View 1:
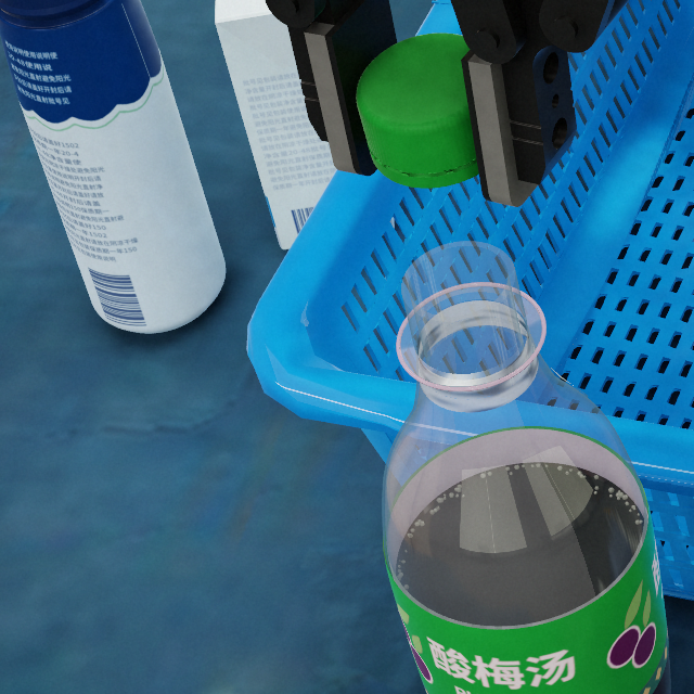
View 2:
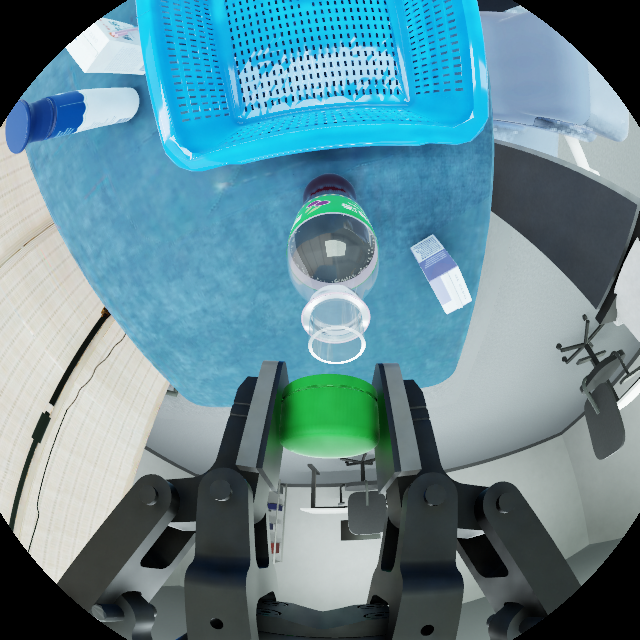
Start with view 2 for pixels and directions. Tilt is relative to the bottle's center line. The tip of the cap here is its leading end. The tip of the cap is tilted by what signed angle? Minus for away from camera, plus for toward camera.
+3°
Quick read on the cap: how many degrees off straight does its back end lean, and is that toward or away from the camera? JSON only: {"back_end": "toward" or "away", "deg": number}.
{"back_end": "away", "deg": 3}
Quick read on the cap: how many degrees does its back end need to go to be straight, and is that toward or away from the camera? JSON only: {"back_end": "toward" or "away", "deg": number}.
{"back_end": "toward", "deg": 3}
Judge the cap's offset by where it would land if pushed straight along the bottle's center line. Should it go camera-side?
No.
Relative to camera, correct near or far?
Far
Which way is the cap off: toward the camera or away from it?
Toward the camera, 10.5 mm.
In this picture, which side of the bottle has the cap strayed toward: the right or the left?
It has strayed toward the left.
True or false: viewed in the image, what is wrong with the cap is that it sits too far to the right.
False
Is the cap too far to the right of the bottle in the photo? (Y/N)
N
